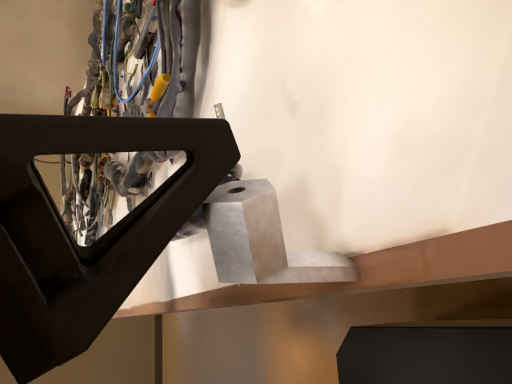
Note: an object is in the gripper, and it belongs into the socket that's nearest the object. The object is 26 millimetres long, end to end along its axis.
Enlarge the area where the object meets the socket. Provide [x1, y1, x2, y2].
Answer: [180, 90, 320, 230]
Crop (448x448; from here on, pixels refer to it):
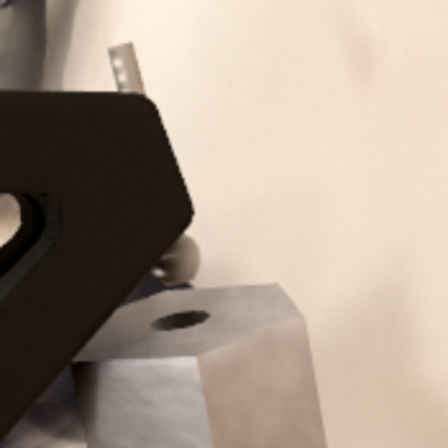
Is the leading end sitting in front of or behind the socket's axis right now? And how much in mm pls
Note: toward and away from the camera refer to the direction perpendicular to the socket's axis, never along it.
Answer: 0 mm
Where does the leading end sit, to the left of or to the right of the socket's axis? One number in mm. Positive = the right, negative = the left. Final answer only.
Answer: 1
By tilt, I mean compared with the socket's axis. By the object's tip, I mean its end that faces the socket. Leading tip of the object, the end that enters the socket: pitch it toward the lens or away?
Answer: Away
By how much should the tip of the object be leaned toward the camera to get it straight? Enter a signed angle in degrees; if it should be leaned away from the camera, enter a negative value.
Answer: -5°
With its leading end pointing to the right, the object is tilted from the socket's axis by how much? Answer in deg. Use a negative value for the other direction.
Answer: 3
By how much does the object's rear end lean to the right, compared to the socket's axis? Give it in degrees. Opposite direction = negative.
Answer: -3
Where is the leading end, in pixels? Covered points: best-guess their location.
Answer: x=180, y=281
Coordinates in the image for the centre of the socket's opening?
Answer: x=180, y=320
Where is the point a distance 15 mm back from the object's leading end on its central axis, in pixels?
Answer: x=146, y=146
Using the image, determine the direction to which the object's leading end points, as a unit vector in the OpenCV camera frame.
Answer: [0.23, 0.95, 0.20]
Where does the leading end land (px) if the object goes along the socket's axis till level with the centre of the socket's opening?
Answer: x=187, y=319
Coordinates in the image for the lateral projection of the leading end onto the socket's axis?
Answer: x=172, y=283
